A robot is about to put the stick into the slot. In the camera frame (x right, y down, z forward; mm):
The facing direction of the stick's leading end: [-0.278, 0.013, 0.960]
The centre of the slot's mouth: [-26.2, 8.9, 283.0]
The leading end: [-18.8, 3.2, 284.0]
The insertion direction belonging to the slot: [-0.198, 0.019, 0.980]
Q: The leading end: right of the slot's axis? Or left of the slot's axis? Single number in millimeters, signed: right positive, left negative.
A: 7.4

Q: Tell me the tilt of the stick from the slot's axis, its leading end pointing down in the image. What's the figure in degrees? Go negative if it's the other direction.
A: 0

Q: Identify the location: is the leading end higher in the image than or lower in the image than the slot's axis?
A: Higher

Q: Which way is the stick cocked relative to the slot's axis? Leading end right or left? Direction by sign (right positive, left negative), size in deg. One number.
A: -5
